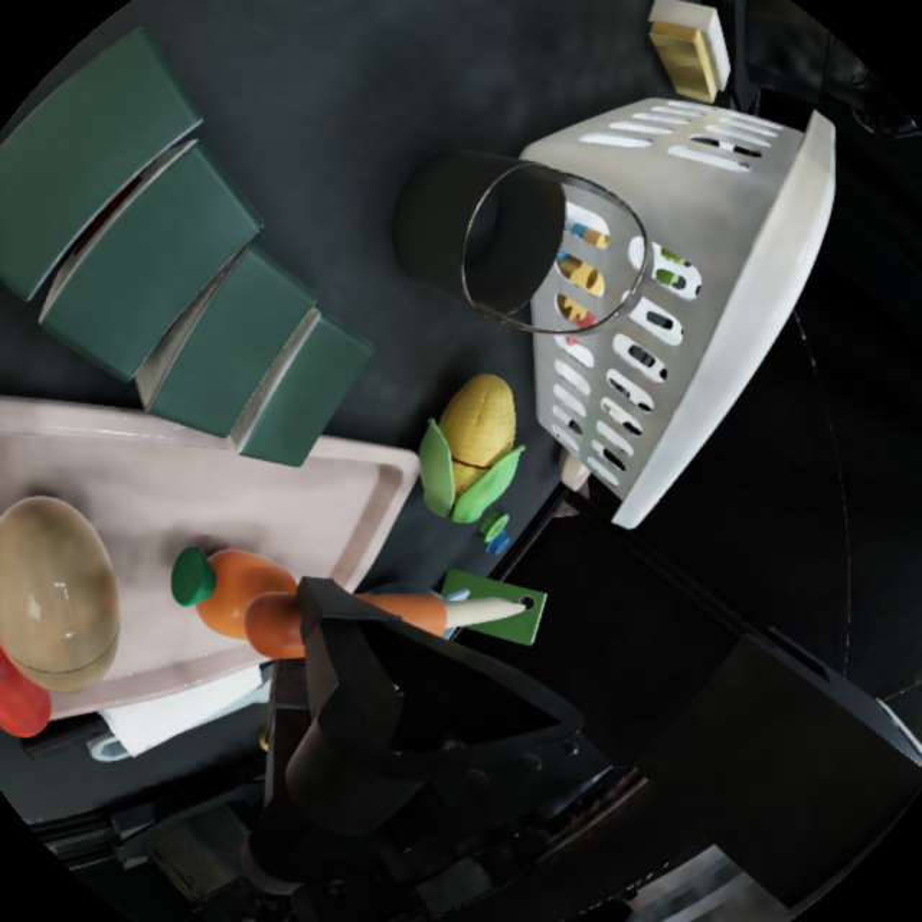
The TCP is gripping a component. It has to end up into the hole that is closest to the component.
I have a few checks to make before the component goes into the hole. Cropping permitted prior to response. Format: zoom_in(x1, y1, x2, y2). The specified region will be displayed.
zoom_in(450, 510, 600, 660)
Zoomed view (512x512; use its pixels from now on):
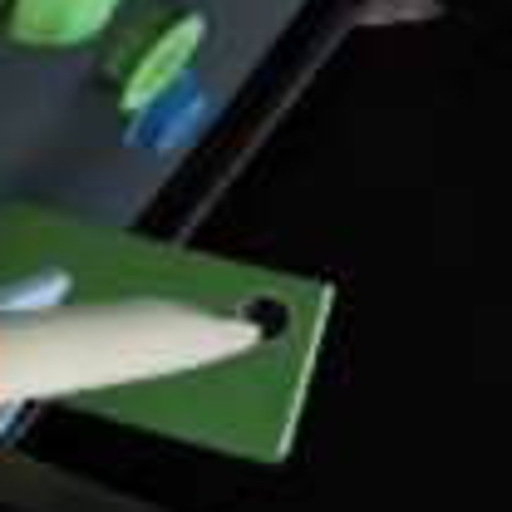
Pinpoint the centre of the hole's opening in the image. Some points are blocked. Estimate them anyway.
(265, 318)
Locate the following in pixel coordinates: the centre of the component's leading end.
(225, 324)
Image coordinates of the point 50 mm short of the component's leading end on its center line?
(52, 350)
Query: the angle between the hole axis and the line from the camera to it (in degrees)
4°
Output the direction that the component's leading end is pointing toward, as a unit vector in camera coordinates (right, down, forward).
[0.59, 0.23, 0.77]
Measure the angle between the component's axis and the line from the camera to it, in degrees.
29°
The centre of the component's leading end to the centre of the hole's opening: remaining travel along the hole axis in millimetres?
Can't tell exactly from nearly end-on: probably 118 to 157 mm. A look from the side would help.
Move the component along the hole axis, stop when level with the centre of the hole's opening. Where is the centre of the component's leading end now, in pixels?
(281, 322)
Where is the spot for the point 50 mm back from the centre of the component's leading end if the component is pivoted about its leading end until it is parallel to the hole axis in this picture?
(187, 325)
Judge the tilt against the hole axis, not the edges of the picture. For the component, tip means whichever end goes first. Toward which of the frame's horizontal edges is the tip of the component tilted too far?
Toward the top edge
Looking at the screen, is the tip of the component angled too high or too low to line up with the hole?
Too high
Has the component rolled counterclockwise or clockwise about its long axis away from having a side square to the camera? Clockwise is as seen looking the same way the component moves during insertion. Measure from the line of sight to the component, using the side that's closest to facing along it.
Clockwise
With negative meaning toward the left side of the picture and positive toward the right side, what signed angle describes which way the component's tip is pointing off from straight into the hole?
+22°
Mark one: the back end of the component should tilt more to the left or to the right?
right
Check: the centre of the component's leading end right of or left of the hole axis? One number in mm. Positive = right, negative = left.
4.4
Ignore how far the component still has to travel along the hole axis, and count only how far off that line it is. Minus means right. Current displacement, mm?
-4.4 mm
